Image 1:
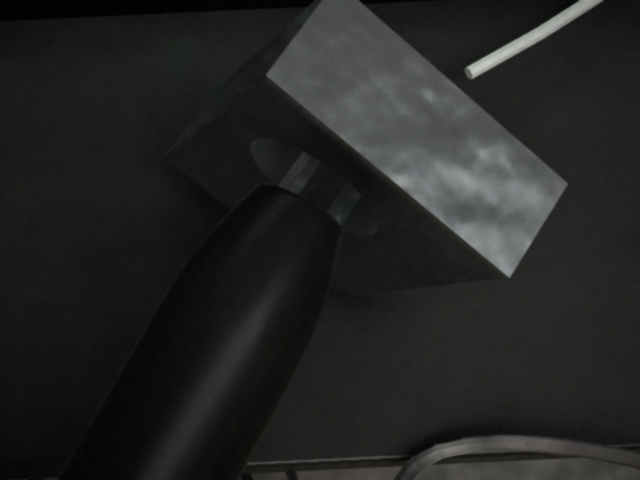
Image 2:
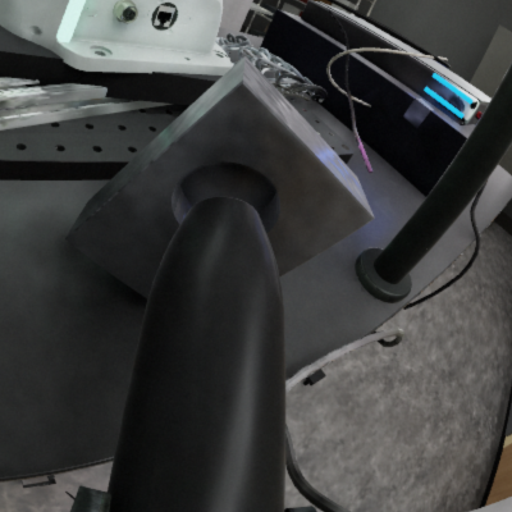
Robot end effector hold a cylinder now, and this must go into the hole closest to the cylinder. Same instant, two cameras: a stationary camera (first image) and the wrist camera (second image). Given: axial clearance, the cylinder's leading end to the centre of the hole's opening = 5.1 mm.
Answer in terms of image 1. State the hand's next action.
Swing the cylinder's rear end 6 degrees to the left and 8 degrees nearer to the camera, pivoting on its leading end. Then push it straight in.
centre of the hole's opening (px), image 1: (313, 188)
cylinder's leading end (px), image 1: (302, 204)
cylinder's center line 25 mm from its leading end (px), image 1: (254, 288)
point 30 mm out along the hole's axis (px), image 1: (247, 281)
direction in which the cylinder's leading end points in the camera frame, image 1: [0.48, -0.86, 0.14]
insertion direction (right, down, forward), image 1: [0.55, -0.79, 0.28]
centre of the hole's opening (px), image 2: (225, 208)
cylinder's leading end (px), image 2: (224, 218)
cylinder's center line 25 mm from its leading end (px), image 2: (218, 279)
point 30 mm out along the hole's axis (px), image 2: (218, 270)
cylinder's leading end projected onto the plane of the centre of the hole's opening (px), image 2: (225, 209)
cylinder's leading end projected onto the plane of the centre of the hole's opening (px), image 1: (313, 188)
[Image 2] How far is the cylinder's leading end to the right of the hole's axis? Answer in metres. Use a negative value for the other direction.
-0.0001
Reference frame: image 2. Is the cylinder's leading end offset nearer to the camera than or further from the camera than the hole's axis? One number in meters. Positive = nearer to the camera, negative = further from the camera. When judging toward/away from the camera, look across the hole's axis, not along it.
-0.0004
